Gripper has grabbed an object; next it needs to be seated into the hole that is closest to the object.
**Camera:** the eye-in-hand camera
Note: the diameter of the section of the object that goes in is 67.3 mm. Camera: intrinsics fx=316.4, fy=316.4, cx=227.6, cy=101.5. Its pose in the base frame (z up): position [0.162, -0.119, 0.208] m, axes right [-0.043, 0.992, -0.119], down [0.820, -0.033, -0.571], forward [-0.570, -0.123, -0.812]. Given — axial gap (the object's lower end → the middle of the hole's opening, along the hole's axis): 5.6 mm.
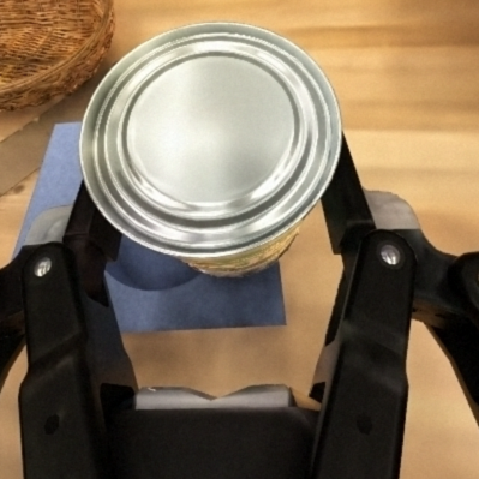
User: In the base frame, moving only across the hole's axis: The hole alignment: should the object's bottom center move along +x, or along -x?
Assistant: +x
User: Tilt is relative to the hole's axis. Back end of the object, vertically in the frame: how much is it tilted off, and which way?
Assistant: 3°, down
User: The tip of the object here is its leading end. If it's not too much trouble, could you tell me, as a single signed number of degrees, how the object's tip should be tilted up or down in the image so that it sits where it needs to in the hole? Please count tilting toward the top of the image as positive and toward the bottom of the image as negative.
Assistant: -3°
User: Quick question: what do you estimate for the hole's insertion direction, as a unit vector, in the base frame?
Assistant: [0.00, 0.00, -1.00]
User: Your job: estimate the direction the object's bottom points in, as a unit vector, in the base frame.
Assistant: [-0.06, -0.04, -1.00]
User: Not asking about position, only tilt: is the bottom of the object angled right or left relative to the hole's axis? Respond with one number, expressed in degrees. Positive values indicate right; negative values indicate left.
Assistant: -2
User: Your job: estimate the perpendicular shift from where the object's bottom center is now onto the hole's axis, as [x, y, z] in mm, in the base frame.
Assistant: [2.7, -33.1, 0.0]
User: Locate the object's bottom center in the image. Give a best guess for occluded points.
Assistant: [229, 194]
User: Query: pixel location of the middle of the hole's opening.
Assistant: [163, 203]
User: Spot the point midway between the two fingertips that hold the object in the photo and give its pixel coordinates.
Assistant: [219, 122]
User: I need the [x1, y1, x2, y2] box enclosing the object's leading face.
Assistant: [157, 129, 304, 277]
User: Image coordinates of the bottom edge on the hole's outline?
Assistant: [152, 290]
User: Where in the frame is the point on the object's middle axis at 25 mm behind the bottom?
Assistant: [225, 177]
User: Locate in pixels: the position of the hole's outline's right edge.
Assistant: [237, 200]
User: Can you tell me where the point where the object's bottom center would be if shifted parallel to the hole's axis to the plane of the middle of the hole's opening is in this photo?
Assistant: [231, 198]
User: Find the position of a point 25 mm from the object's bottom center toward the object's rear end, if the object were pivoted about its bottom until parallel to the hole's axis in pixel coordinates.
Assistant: [222, 173]
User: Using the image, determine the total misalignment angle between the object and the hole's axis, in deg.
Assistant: 4
